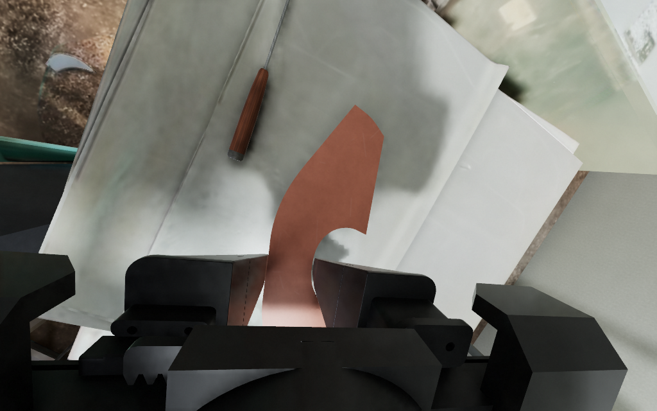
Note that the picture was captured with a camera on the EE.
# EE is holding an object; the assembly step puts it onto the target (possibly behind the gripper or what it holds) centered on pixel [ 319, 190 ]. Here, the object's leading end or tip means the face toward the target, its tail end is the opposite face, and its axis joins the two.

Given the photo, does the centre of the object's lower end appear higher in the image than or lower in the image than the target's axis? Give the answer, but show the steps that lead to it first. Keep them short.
Leading end at (320, 242), target at (319, 190)
Gap along the axis ≈ 51.9 mm
Pushed straight on, it lands at (312, 221)
Its miss has a component of 30.8 px toward the bottom of the picture
Scale that way ≈ 1.11 px/mm
Offset = 30.8 / 1.11 = 27.7 mm
Final answer: lower

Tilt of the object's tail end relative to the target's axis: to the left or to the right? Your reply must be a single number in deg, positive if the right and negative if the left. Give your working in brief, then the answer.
Leading end at (320, 242)
10 mm back along its center line: (323, 245)
If it were straight, that would be at (322, 247)
The difference has a component of 0.4 px to the right
At about 1.59 px/mm, that's 0.4 / 1.59 = 0.3 mm
Its tail end leans asin(0.3 / 10) = 2° that way, so its leading end points to the left
Final answer: +2

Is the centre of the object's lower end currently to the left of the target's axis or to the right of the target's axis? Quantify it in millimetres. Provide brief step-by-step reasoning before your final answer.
Leading end at (320, 242), target at (319, 190)
Gap along the axis ≈ 51.9 mm
Pushed straight on, it lands at (312, 221)
Its miss has a component of 6.8 px to the left
Scale that way ≈ 1.12 px/mm
Offset = 6.8 / 1.12 = 6.1 mm
Final answer: 6.1 mm left

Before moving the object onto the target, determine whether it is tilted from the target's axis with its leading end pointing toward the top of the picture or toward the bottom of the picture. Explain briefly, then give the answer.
Leading end at (320, 242)
10 mm back along its center line: (323, 245)
If it were straight, that would be at (322, 247)
The difference has a component of 2.0 px toward the top of the picture
At about 1.52 px/mm, that's 2.0 / 1.52 = 1.3 mm
Its tail end leans asin(1.3 / 10) = 7° that way, so its leading end points toward the bottom of the picture
Final answer: down
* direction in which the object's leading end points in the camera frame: [-0.19, -0.05, 0.98]
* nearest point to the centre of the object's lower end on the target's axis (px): (329, 200)
